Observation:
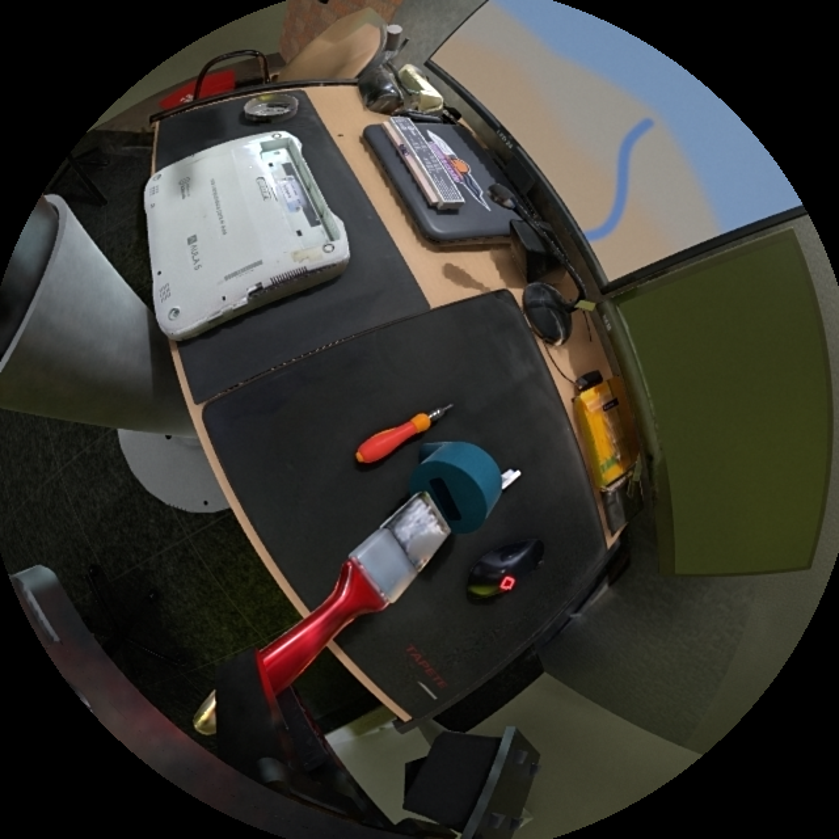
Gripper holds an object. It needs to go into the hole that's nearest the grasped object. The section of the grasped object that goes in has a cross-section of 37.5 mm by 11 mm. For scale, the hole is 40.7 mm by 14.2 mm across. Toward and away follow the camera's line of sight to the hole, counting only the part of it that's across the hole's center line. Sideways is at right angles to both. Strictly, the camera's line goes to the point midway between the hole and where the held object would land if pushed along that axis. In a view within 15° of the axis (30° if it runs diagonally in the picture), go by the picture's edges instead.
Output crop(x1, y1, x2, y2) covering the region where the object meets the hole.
crop(310, 410, 540, 640)
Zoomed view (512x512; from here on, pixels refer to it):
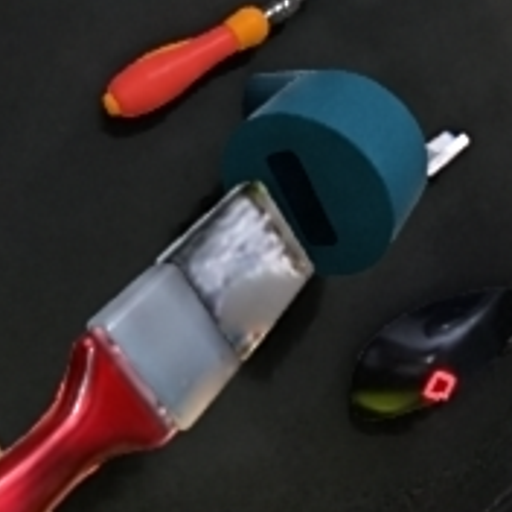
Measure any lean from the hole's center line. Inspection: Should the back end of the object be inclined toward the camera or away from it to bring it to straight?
The back end should be inclined 2° away from the camera.
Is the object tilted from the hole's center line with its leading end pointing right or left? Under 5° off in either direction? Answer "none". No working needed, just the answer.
none
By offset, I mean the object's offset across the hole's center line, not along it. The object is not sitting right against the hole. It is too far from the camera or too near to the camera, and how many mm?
Too near to the camera, by 9.7 mm.
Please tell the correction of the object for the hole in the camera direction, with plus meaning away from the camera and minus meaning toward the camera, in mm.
+9.7 mm
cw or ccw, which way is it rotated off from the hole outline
ccw
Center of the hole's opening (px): x=302, y=200
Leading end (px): x=279, y=226
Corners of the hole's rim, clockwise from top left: x=263, y=155, x=293, y=148, x=341, y=244, x=310, y=247
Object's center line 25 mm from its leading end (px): x=238, y=272
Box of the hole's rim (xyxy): [263, 148, 341, 247]
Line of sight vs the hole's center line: 46°
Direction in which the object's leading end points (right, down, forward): [0.52, -0.32, 0.79]
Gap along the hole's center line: 25.0 mm
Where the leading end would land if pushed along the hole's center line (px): x=315, y=185
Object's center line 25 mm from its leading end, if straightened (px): x=237, y=273
